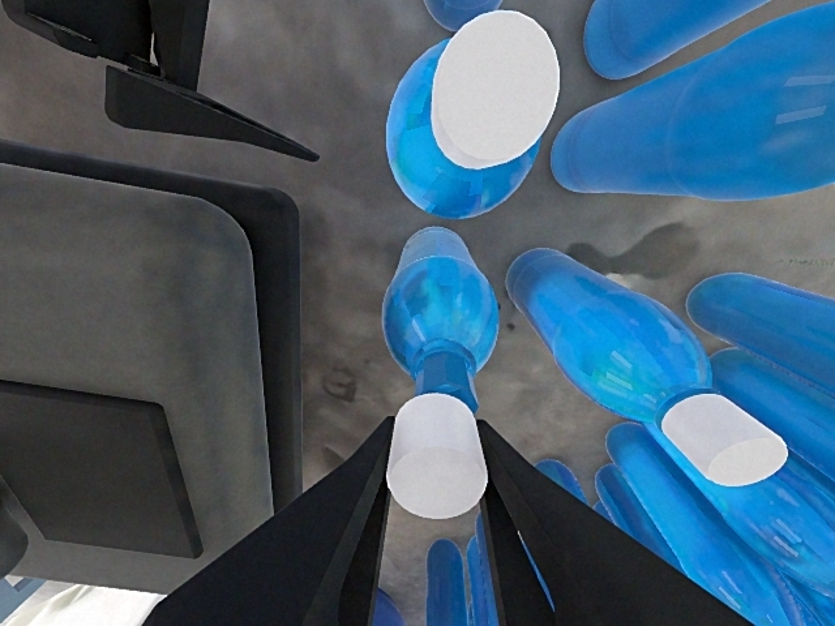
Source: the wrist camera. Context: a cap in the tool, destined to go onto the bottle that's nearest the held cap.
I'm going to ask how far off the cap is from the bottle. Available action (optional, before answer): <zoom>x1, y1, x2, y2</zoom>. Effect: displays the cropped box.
<zoom>330, 350, 520, 540</zoom>
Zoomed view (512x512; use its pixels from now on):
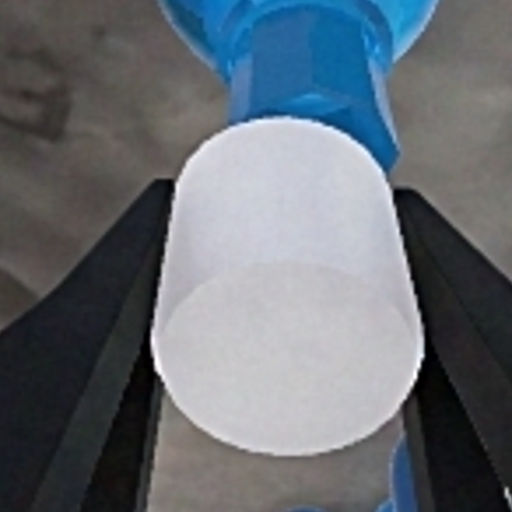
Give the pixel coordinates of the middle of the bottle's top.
(312, 154)
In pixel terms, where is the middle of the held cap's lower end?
(281, 211)
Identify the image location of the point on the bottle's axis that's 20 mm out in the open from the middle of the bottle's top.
(322, 270)
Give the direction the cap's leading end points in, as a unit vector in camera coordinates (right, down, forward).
[0.04, -0.32, 0.95]
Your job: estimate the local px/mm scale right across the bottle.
6.8
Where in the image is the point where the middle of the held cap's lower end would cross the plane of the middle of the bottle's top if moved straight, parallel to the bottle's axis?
(280, 170)
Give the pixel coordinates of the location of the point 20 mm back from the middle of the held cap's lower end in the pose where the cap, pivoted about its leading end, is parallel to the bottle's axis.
(285, 345)
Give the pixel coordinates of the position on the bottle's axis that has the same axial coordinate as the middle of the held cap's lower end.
(316, 194)
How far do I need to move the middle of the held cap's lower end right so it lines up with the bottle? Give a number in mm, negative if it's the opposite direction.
4.9
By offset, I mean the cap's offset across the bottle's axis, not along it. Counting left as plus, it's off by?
4.9 mm
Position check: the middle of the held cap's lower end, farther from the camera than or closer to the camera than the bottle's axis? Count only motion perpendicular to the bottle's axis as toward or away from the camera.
Farther
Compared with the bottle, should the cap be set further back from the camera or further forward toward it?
Further forward
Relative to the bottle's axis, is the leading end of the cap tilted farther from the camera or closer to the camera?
Farther
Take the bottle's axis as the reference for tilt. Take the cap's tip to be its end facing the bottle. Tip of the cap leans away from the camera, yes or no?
Yes
